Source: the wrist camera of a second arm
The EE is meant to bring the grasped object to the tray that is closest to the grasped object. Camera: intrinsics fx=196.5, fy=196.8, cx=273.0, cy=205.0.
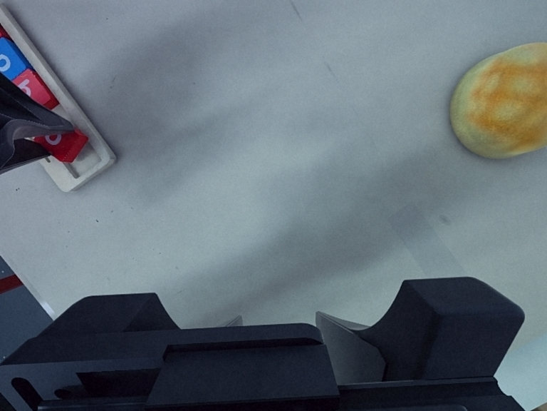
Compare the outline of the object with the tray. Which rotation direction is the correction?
Clockwise

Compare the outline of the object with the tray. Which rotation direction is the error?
Counterclockwise

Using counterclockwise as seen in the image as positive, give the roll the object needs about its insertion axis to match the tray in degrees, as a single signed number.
-17

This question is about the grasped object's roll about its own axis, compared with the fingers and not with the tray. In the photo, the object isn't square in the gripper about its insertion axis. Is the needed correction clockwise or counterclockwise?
Clockwise
